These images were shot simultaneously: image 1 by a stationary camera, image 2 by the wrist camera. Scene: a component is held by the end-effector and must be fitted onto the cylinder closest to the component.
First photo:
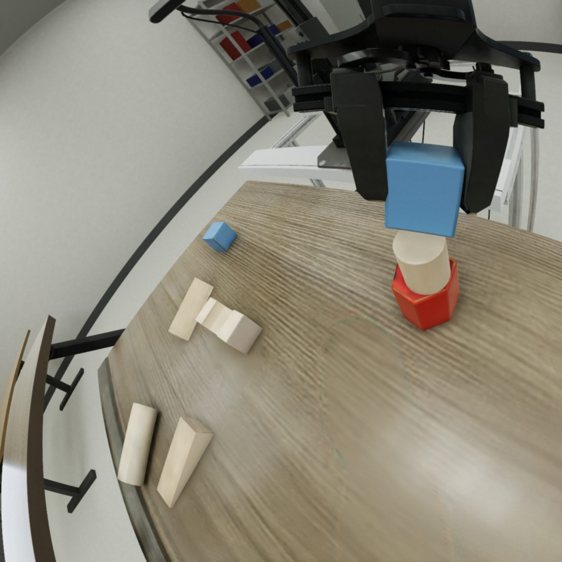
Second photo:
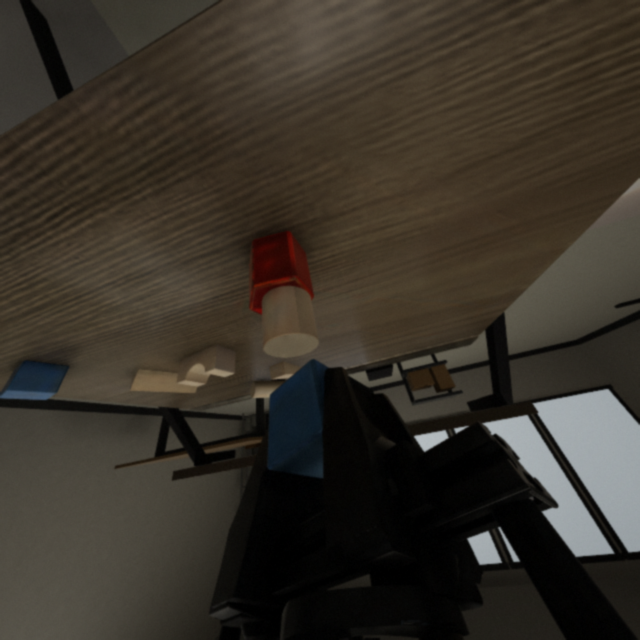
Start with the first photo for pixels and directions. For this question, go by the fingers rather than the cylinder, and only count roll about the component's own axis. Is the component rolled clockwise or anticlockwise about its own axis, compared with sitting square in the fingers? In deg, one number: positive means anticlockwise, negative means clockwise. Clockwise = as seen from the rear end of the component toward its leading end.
-6
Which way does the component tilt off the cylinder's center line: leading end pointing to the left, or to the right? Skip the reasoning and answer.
Left
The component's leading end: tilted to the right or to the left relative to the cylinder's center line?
Left
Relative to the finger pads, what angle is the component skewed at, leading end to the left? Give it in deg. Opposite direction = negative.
0
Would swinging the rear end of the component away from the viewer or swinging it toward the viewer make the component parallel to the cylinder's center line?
Toward
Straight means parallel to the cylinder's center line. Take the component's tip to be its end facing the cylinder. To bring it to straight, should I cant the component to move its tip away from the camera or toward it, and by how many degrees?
Tip away from the camera, 13°
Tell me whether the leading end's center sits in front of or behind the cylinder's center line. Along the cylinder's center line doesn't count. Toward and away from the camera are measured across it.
In front
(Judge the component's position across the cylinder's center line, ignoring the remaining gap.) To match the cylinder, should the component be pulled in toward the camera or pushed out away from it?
Pushed out
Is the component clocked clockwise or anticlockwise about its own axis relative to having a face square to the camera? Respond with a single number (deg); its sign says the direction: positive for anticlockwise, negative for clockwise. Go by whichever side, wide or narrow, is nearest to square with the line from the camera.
0
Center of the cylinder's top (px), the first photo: (418, 241)
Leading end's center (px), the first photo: (420, 216)
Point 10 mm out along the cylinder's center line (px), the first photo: (414, 227)
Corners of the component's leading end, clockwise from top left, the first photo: (392, 199), (451, 207), (454, 239), (383, 228)
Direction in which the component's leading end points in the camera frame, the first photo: [0.18, 0.74, 0.64]
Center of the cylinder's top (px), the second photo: (291, 347)
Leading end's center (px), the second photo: (312, 387)
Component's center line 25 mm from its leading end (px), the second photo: (322, 444)
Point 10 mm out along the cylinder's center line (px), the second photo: (293, 365)
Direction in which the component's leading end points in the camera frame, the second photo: [-0.17, -0.57, 0.81]
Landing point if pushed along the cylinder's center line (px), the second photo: (306, 345)
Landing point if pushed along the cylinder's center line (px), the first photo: (429, 248)
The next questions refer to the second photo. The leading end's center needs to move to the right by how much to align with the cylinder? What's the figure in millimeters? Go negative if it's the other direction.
-7.7
